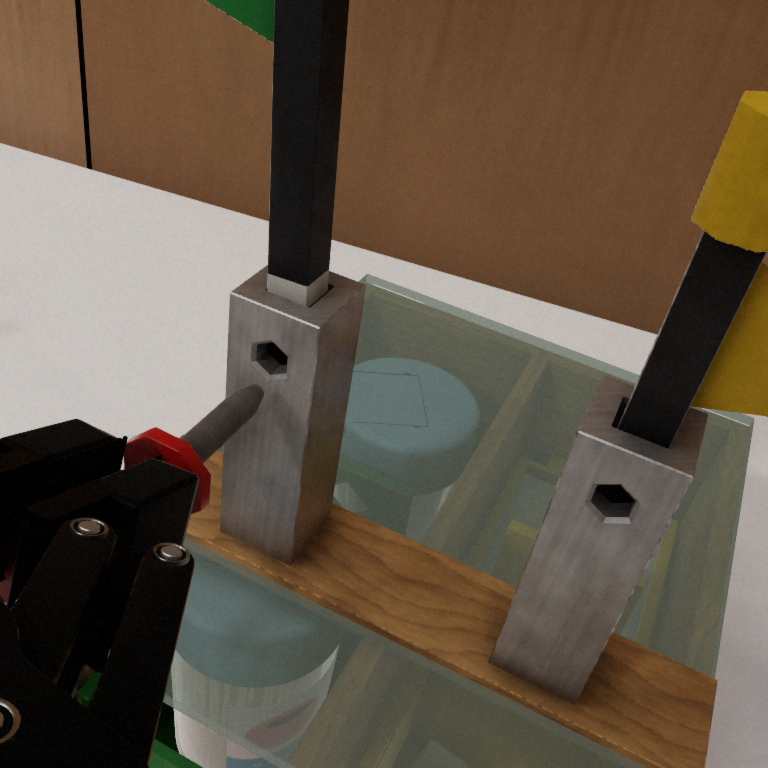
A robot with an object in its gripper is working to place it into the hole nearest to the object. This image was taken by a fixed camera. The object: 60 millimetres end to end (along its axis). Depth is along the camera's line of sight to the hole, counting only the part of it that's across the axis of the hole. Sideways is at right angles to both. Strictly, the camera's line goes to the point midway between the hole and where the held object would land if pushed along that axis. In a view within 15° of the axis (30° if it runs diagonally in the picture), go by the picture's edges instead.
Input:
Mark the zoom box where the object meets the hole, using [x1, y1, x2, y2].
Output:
[160, 320, 320, 480]
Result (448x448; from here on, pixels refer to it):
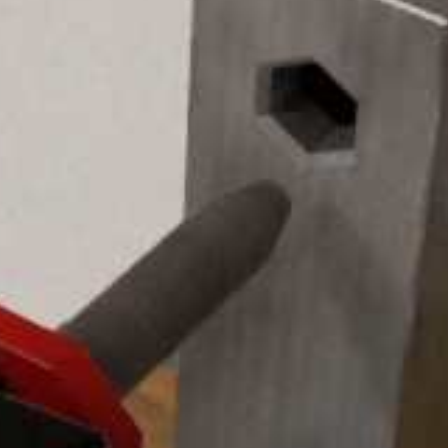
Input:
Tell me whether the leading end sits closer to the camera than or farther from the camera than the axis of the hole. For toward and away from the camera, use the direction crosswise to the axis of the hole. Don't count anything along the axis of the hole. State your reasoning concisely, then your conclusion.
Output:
Leading end at (273, 198), hole at (307, 113)
Gap along the axis ≈ 4.5 mm
Pushed straight in, it lands at (306, 167)
Its miss has a component of 37.1 px farther from the camera
Scale that way ≈ 9.87 px/mm
Offset = 37.1 / 9.87 = 3.8 mm
Answer: Farther
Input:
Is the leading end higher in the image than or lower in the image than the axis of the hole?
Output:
Lower
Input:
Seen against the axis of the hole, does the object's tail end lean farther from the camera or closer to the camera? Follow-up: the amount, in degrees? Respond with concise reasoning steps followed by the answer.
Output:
If it were straight, the object would be seen about 47° from end-on
It's seen about 47° from end-on
Its tail end leans 47 - 47 = 0°
Answer: 0°
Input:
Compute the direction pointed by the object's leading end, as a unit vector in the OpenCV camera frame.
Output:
[0.42, -0.49, 0.76]
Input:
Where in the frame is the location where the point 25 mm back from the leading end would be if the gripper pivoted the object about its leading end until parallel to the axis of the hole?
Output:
(55, 402)
